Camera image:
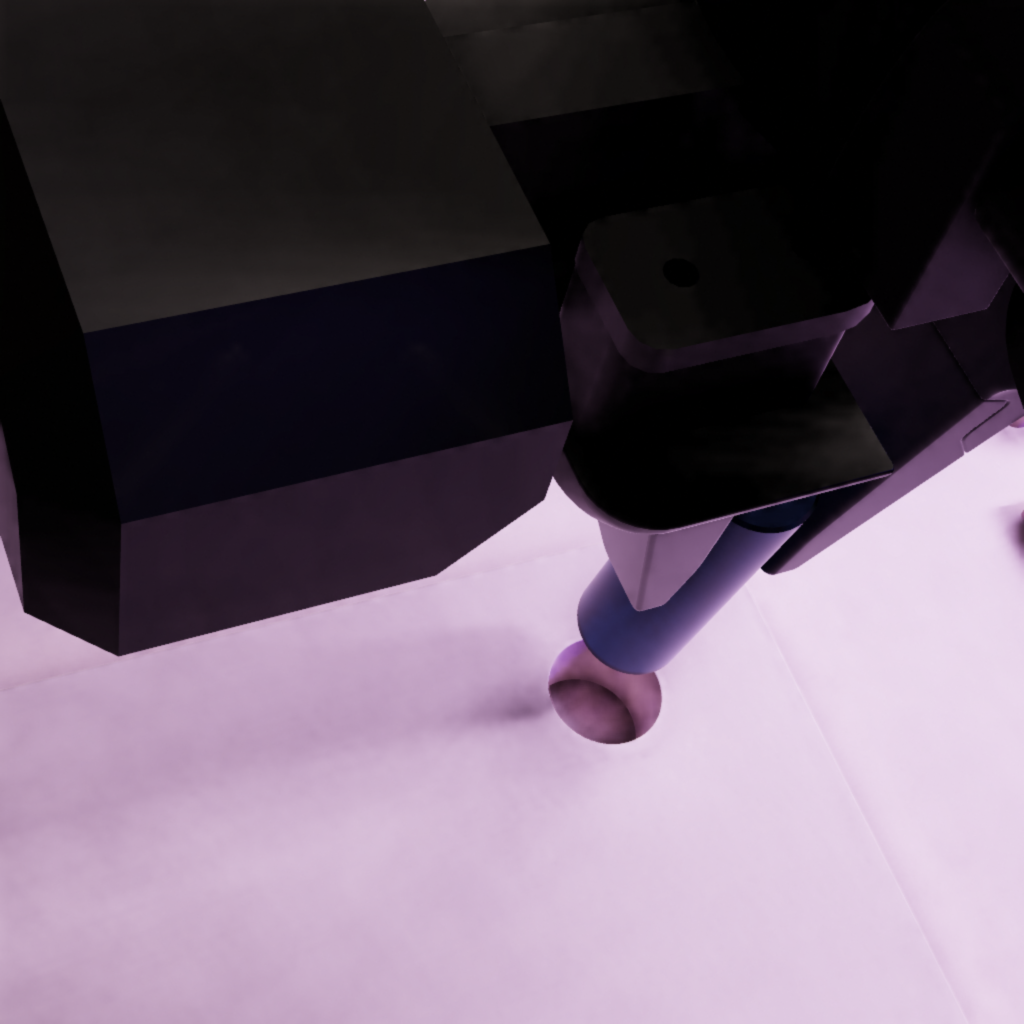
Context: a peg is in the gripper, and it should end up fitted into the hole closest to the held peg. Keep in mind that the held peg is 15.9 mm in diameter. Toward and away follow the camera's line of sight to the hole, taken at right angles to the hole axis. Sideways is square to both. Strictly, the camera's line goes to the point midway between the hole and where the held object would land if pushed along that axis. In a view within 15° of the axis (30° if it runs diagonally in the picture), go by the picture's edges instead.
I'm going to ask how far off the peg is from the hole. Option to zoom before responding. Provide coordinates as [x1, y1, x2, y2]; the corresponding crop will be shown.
[490, 540, 740, 790]
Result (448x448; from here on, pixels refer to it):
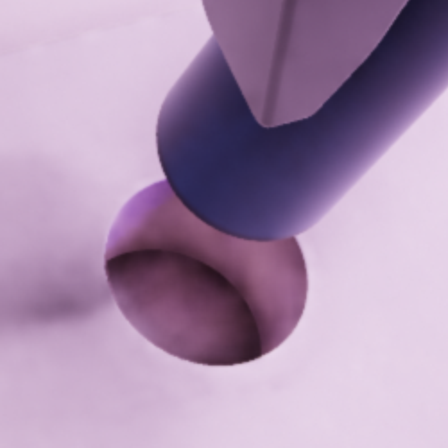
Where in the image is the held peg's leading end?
(249, 149)
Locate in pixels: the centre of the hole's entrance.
(206, 268)
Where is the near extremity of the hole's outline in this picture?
(160, 347)
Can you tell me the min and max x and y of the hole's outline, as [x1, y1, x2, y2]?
[105, 176, 306, 364]
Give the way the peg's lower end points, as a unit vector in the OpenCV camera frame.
[-0.26, 0.42, 0.87]
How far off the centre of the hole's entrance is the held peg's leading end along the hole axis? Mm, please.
14.1 mm
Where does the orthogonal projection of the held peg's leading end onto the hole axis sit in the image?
(254, 189)
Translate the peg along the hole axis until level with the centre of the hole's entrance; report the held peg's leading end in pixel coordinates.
(202, 230)
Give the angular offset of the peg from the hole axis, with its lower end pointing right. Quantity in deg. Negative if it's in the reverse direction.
-5.1
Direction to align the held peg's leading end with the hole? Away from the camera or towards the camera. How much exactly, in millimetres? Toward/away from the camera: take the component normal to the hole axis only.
3.0 mm towards
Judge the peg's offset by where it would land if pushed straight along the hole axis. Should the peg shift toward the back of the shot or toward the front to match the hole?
Toward the front
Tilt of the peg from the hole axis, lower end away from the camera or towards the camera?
away
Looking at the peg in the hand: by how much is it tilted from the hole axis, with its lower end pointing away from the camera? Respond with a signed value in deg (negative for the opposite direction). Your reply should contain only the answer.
4.5
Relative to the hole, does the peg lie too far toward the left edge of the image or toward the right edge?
It lies too far toward the left edge.
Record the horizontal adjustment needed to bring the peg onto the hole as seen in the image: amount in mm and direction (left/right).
1.9 mm right
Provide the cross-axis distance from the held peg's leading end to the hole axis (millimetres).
3.6
